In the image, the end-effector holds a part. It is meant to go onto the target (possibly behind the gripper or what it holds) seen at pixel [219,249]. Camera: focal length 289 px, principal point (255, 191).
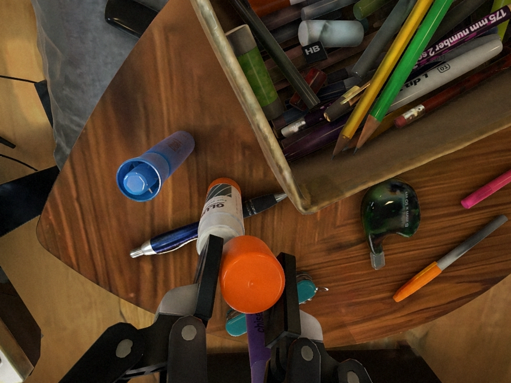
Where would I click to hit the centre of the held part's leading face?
(244, 261)
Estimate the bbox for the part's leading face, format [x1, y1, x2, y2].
[216, 235, 271, 288]
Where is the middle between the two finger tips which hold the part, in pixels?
(247, 254)
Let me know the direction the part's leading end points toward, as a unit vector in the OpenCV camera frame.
[-0.21, -0.13, 0.97]
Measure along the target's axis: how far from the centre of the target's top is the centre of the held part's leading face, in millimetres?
8.2 mm
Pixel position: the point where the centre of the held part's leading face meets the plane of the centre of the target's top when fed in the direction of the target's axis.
(243, 253)
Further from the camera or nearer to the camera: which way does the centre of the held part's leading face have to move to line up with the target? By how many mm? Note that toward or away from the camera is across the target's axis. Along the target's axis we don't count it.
Nearer, 3.1 mm
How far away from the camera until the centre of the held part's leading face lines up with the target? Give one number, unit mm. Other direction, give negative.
-3.1
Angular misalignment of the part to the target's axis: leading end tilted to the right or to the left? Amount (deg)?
Left, 7.2°
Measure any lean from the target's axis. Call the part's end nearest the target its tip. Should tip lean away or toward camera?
toward
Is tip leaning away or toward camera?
away
